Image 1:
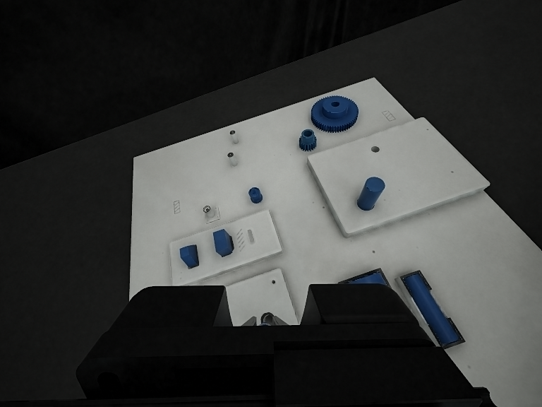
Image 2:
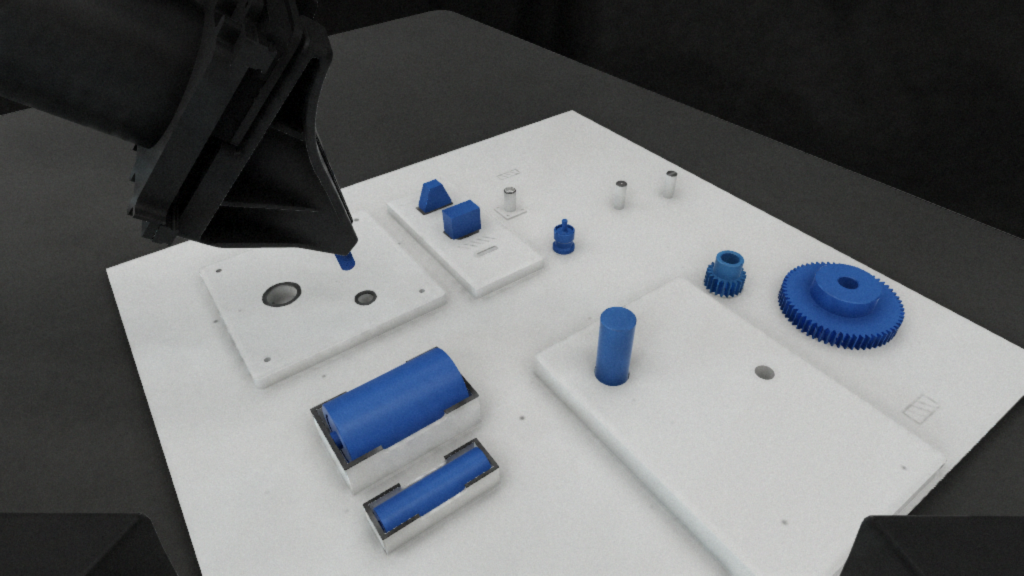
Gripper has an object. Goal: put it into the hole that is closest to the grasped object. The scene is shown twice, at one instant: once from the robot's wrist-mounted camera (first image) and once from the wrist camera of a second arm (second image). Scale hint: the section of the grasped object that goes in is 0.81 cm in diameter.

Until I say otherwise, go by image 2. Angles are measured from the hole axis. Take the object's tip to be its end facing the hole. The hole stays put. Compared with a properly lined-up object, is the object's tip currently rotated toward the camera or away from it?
The tip is rotated 10° away from the camera.

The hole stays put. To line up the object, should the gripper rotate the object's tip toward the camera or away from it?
Rotate the tip 10° toward the camera.

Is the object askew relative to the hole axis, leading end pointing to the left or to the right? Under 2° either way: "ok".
Right

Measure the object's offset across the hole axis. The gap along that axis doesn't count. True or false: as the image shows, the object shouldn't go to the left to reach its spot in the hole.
True

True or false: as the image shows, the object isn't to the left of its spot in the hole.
False
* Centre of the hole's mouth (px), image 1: [268, 320]
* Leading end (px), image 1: [264, 328]
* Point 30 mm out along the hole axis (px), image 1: [261, 320]
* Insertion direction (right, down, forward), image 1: [0.14, 0.47, 0.87]
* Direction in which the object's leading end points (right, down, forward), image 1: [-0.03, 0.38, 0.93]
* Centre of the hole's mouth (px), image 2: [365, 297]
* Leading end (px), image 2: [348, 264]
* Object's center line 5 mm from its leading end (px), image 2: [345, 258]
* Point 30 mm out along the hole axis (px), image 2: [355, 256]
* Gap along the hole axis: 26.2 mm
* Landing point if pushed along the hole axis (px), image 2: [357, 301]
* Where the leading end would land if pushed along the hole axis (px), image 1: [269, 326]

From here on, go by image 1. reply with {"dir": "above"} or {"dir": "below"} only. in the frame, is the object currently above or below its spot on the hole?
{"dir": "below"}

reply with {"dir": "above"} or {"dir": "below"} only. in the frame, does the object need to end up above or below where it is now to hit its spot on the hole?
{"dir": "above"}
